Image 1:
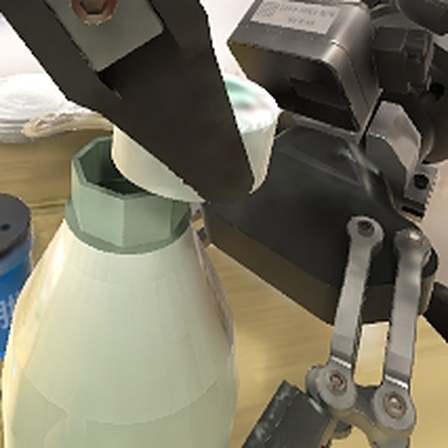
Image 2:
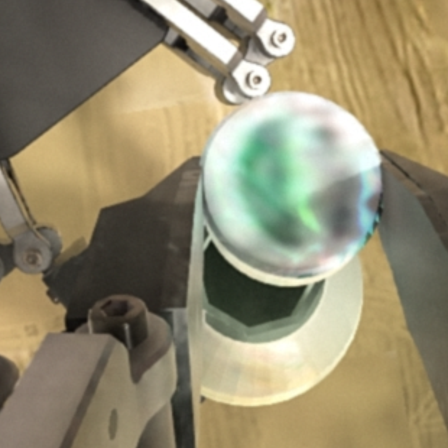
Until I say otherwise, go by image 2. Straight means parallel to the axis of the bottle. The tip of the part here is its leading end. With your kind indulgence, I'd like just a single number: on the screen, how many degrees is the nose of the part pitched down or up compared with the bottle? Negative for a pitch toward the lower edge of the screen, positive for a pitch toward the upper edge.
-3°
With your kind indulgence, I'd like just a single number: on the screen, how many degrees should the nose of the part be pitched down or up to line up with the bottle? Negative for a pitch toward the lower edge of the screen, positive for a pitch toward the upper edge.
+3°
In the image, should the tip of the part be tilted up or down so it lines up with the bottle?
up
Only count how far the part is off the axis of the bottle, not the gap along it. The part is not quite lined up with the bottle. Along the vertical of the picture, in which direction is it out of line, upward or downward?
Upward
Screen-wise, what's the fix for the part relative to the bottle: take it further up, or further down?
Take it further down on the screen.
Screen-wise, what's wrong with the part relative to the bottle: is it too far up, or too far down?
It's too far up on the screen.
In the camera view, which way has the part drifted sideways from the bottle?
To the right
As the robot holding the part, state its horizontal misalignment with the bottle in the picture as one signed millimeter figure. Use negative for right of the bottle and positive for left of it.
-5 mm
